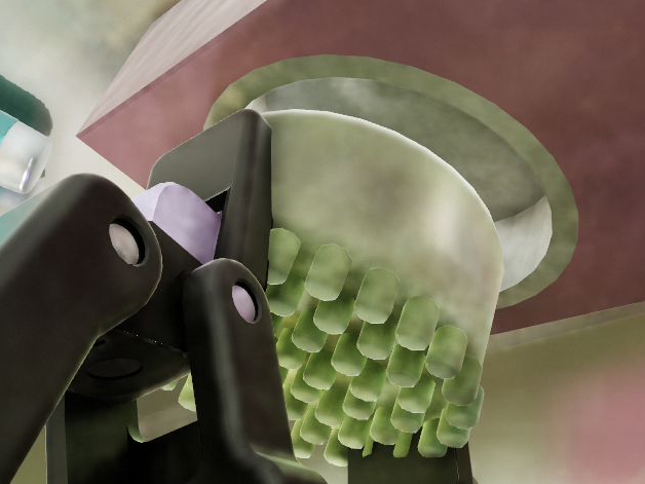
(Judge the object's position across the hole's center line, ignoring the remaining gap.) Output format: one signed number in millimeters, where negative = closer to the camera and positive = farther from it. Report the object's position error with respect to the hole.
3.3

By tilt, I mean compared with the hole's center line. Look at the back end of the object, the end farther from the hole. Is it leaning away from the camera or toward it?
Toward it

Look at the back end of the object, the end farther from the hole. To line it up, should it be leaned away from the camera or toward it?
Away

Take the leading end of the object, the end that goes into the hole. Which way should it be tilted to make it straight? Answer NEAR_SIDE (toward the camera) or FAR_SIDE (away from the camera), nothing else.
NEAR_SIDE

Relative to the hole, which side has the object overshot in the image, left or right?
Left

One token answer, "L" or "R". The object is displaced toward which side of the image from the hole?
L

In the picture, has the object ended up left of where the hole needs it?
Yes
